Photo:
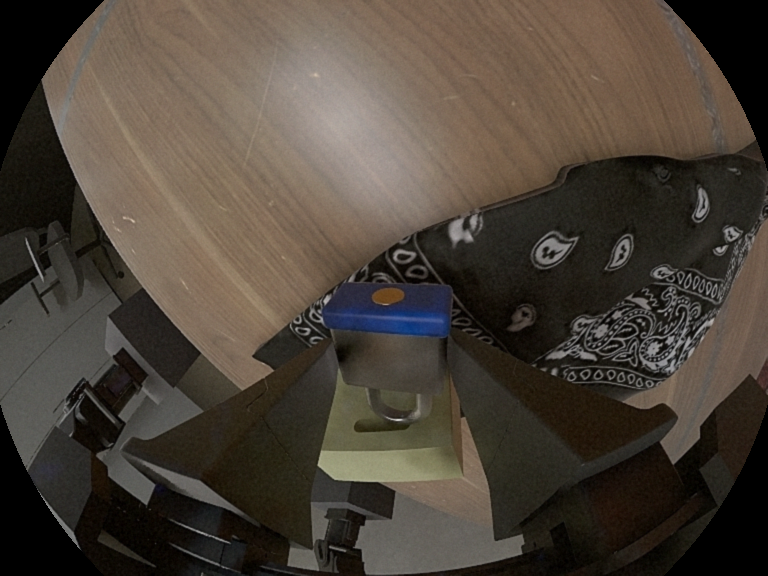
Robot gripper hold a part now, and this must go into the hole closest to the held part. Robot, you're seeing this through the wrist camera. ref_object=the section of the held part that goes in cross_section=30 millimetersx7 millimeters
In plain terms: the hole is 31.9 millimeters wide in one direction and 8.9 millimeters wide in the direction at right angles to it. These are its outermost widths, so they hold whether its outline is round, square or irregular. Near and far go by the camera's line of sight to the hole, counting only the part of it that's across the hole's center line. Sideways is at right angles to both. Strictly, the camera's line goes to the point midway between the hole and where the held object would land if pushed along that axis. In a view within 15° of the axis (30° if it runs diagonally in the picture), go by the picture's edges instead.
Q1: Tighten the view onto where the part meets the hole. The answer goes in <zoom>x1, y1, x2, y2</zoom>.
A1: <zoom>230, 240, 520, 530</zoom>
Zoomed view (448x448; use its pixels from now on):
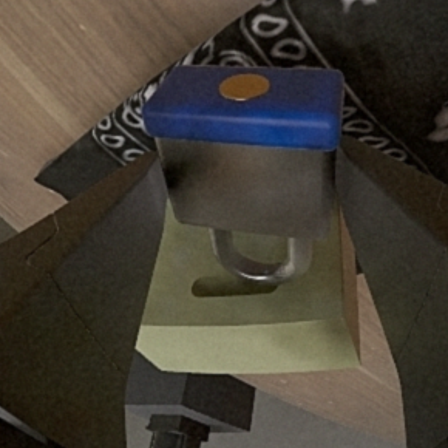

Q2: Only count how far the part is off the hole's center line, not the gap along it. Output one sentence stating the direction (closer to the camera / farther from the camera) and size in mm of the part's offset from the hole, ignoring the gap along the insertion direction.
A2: The part is 8.7 mm closer to the camera.

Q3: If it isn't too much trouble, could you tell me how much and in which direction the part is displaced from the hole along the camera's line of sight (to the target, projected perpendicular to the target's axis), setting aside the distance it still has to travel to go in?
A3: 8.7 mm toward the camera

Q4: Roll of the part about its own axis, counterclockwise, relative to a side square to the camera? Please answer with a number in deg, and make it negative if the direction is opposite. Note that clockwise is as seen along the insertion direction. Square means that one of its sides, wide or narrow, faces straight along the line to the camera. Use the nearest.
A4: -17

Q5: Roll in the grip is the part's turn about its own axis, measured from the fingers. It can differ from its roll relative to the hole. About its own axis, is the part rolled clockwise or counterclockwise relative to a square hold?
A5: clockwise

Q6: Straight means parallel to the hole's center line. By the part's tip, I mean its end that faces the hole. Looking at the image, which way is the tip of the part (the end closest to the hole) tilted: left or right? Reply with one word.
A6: left

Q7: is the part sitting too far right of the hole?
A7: yes

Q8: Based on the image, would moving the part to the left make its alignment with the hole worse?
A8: No

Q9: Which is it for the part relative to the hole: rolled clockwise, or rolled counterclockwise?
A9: clockwise

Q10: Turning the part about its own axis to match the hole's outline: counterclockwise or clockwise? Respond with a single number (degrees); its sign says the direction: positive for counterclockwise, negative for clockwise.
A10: +7

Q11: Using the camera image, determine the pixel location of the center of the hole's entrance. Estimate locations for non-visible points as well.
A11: (234, 285)

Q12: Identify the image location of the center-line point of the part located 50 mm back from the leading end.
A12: (251, 160)

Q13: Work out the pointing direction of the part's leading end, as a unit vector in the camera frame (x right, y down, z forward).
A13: [0.10, 0.88, 0.46]

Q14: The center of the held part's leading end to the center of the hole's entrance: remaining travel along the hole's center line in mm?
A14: 5.7 mm

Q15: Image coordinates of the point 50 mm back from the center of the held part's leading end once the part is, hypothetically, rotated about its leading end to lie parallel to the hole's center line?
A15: (205, 168)

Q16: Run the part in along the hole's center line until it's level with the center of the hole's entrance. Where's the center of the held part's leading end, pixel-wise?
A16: (268, 289)

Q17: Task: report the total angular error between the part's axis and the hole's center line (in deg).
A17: 13°
